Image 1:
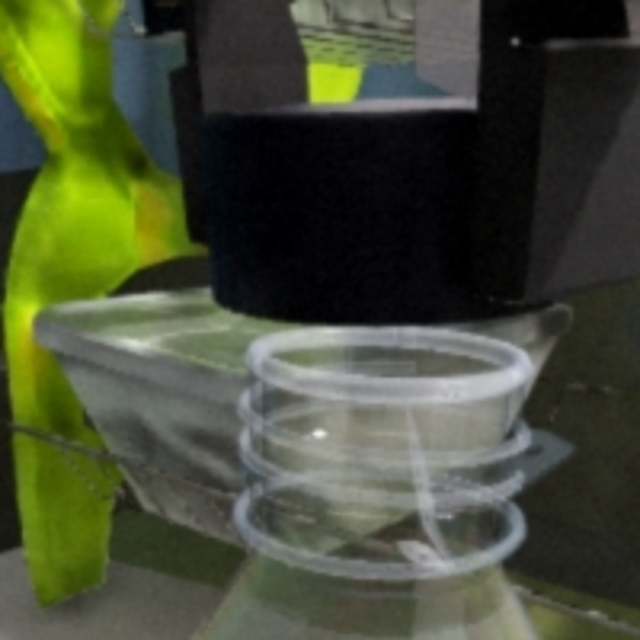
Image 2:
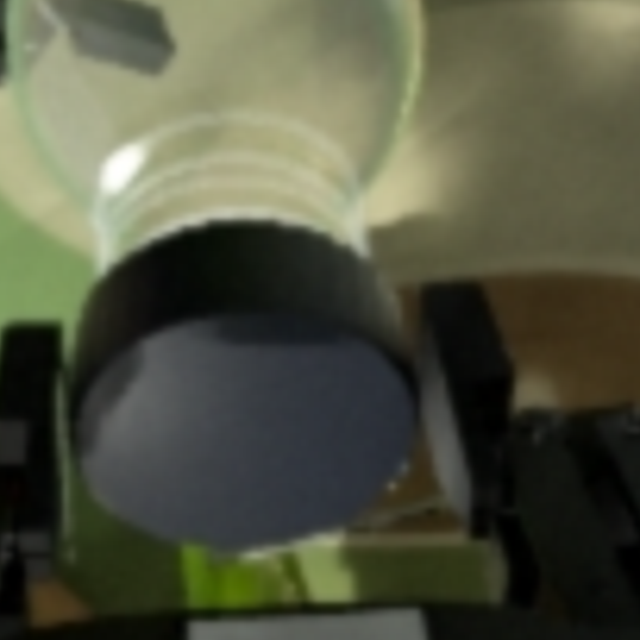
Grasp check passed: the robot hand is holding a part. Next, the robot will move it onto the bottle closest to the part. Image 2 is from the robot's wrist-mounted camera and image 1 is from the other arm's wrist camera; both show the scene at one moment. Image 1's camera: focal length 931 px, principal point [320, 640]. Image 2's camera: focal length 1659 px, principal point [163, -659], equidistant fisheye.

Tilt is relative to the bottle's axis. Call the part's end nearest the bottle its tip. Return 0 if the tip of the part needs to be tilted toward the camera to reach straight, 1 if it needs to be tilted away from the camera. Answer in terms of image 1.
0
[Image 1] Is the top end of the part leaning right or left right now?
Left
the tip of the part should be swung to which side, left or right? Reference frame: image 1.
left
